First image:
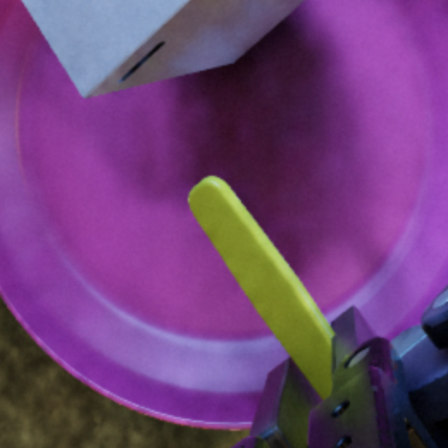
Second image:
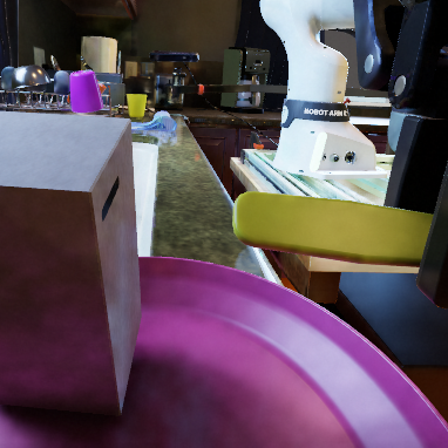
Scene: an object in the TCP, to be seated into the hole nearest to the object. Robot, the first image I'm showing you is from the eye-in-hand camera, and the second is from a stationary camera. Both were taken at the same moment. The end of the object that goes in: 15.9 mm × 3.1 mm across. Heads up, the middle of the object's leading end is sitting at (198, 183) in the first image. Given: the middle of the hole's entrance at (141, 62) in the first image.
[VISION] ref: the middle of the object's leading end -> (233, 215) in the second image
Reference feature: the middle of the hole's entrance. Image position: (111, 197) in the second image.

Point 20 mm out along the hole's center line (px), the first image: (187, 129)
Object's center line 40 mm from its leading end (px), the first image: (310, 343)
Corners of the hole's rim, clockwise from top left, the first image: (115, 83), (160, 42), (167, 41), (123, 81)
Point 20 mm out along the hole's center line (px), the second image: (188, 202)
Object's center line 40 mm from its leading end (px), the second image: (400, 237)
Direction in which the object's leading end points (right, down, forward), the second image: [-0.99, -0.13, 0.02]
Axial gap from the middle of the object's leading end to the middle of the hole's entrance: 3.11 cm
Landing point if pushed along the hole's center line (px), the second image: (105, 206)
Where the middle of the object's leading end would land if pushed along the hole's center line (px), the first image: (126, 75)
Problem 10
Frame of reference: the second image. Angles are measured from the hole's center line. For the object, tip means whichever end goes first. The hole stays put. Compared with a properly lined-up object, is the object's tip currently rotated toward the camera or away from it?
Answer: The tip is rotated 2° toward the camera.
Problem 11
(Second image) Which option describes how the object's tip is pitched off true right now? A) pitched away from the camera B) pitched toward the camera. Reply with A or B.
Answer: B
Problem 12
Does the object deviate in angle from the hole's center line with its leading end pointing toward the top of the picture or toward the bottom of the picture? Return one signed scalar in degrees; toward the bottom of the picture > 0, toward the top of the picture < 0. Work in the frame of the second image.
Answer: -3
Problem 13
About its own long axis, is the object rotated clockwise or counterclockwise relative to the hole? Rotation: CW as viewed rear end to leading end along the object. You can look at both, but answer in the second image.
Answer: Counterclockwise
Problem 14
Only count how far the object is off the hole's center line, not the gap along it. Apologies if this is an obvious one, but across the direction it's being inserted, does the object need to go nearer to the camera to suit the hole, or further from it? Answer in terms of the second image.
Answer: further
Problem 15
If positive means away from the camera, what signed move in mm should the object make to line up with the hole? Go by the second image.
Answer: +4.5 mm
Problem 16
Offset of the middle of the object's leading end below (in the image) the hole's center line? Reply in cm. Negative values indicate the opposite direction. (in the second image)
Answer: 0.24
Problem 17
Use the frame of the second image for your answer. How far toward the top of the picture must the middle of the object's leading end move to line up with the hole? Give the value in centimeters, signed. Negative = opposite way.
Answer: 0.24
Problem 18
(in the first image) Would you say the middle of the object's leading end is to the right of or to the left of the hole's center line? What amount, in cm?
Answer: Left, 0.48 cm
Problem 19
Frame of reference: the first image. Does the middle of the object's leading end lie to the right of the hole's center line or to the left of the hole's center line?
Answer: Left
